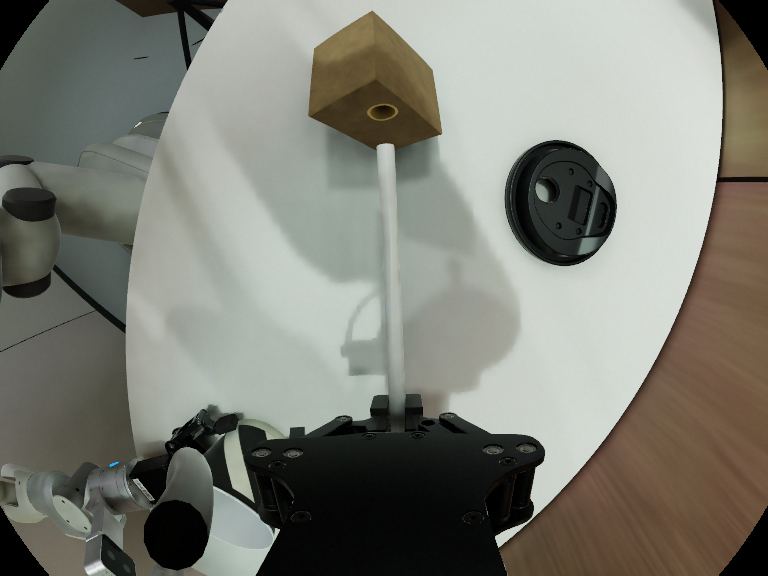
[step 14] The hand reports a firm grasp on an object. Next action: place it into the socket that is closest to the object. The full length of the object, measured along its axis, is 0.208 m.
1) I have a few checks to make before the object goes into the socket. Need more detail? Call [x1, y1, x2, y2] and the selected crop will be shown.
[350, 80, 460, 190]
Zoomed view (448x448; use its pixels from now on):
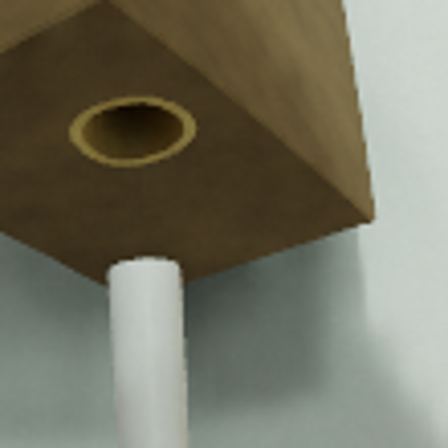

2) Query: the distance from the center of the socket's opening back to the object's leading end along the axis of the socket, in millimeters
16.7 mm

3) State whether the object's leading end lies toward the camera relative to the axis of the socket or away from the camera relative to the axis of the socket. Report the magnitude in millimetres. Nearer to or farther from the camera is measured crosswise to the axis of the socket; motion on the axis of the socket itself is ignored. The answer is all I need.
away, 3.5 mm

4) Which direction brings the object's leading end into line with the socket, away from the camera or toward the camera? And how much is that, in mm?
toward, 3.5 mm

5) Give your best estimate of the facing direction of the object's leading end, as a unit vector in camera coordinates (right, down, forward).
[-0.05, -0.99, -0.10]

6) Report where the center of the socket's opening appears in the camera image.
(132, 132)

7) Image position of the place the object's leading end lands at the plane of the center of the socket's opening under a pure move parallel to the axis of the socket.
(137, 149)

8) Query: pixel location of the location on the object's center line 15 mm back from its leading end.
(151, 397)

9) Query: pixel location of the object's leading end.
(144, 270)
